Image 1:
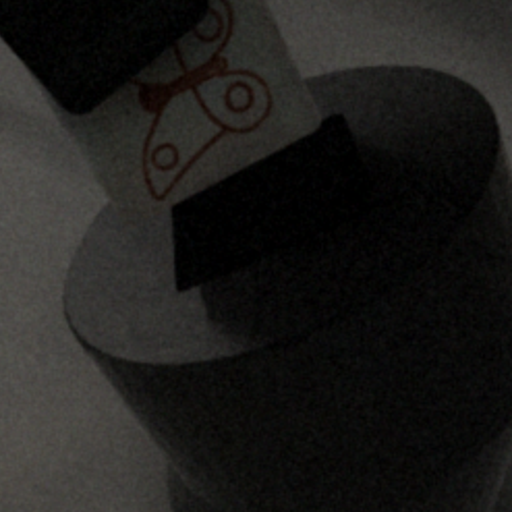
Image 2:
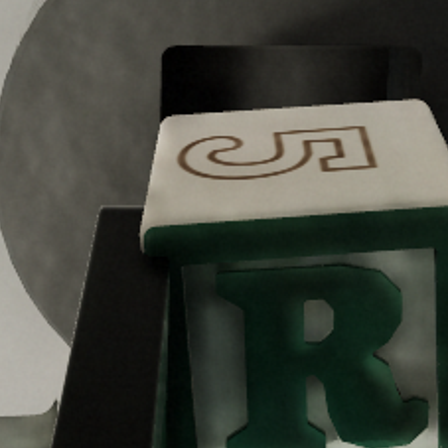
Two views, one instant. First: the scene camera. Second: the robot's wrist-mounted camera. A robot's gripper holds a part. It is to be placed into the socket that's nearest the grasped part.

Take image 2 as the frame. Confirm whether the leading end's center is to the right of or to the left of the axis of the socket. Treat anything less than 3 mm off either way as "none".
none
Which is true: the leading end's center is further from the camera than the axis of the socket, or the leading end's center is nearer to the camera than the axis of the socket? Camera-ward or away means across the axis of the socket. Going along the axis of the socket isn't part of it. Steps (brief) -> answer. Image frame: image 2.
Image 2: leading end at [301, 227], socket at [289, 169]
Image 1: leading end at [213, 144], socket at [264, 196]
Let g be the gap along the axis, d the offset away from image 2's camera, and s the offset to the right in image 2
s ≈ -1.1 mm
In image 2 it looks 6.8 mm out along the axis: 0.35 g + 0.94 d + 0.01 s = 6.8
In image 1 it looks 10.2 mm out along the axis: 0.88 g - 0.11 d - 0.47 s = 10.2
Solving: g = 11.4 mm, d = 3.0 mm
So: Further
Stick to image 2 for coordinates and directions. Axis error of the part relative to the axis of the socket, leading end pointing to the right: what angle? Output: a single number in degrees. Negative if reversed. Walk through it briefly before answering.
Leading end at [301, 227]
30 mm back along its center line: [313, 359]
If it were straight, that would be at [345, 348]
The difference has a component of 33.2 px to the left
At about 10.81 px/mm, that's 33.2 / 10.81 = 3.1 mm
Its tail end leans asin(3.1 / 30) = 6° that way, so its leading end points to the right
So: +6
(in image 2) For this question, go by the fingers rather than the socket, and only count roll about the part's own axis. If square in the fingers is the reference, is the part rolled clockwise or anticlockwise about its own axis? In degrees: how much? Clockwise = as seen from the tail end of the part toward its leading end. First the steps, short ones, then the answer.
Across its leading end, its midline runs from [169, 236] to [431, 218]
Square in the fingers, that would run from [169, 223] to [430, 231]
So it's rolled about 6° anticlockwise
So: Anticlockwise, 6 degrees
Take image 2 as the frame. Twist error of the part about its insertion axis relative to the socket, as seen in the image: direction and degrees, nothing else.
counterclockwise 5°
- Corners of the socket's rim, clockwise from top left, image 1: [170, 187], [342, 109], [380, 207], [175, 296]
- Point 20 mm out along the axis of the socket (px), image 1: [207, 84]
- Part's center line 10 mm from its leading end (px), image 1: [180, 84]
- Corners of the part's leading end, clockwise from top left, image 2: [157, 113], [428, 96], [434, 333], [181, 352]
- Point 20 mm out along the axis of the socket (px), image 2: [312, 230]
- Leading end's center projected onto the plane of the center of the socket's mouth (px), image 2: [288, 193]
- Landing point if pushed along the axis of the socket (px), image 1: [245, 205]
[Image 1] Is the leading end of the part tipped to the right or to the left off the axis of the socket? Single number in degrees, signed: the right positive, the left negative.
+1
